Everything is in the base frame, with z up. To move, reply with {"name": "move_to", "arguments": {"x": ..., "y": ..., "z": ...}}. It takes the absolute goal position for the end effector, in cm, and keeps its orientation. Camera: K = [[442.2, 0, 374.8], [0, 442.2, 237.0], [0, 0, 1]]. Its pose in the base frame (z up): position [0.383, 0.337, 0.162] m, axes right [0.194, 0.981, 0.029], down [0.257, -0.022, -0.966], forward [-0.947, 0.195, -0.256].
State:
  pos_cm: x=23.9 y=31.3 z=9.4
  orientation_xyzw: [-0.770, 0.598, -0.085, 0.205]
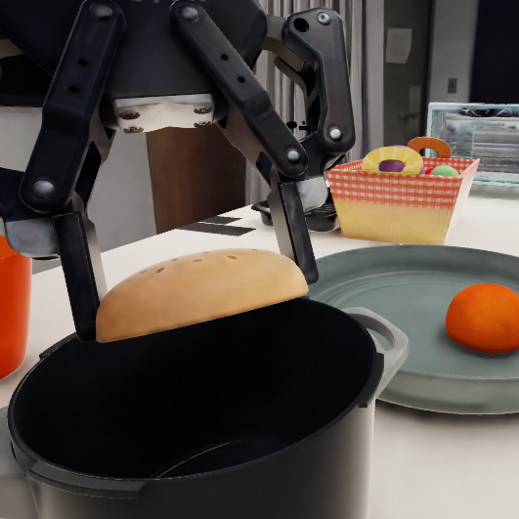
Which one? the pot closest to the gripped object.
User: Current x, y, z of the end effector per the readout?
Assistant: x=23.9 y=31.3 z=9.4
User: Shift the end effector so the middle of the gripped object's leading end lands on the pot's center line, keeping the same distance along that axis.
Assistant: {"name": "move_to", "arguments": {"x": 23.8, "y": 31.3, "z": 9.4}}
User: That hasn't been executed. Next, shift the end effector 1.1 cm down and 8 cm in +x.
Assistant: {"name": "move_to", "arguments": {"x": 31.9, "y": 31.3, "z": 8.3}}
